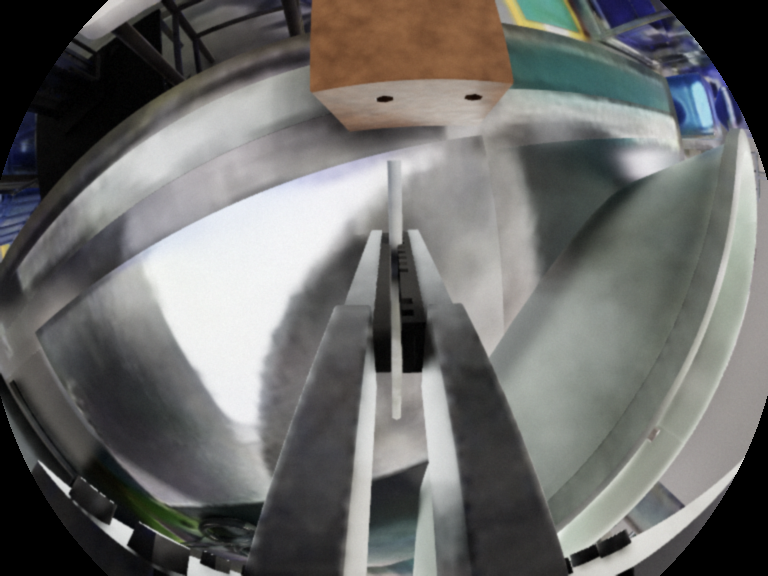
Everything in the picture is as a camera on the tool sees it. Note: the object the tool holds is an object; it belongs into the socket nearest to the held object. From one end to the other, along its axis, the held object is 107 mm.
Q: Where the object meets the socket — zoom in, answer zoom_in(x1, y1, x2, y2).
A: zoom_in(270, 80, 490, 300)
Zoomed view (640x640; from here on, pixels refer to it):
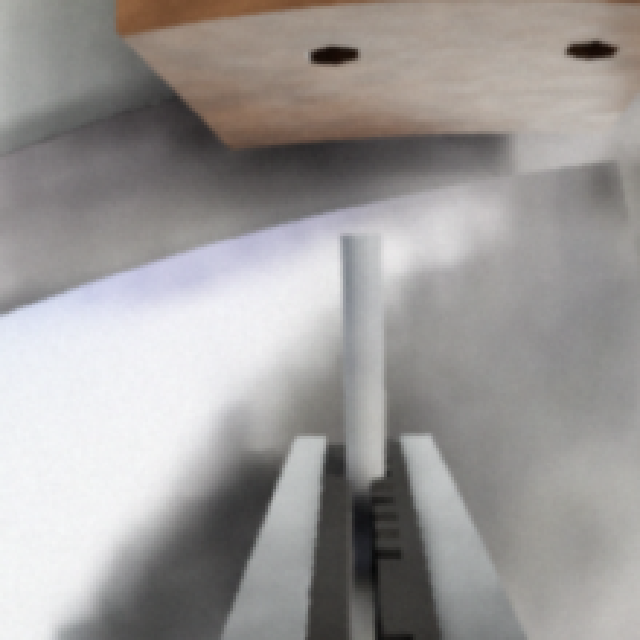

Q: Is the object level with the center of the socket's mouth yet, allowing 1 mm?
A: no
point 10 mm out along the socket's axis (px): (339,149)

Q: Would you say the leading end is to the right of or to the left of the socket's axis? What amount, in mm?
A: 2 mm right
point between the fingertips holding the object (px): (363,487)
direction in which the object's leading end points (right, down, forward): [-0.03, -0.89, -0.45]

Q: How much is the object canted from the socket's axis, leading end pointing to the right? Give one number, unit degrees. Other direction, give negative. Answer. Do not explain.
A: +2

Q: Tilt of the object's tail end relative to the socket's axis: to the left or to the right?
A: left
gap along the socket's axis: 18 mm

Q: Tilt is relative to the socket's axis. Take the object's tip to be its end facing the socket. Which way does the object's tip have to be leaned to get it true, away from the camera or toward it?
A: Away
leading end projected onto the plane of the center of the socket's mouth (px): (350,61)
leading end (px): (361,233)
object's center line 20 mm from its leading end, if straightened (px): (372,437)
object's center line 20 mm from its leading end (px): (365,431)
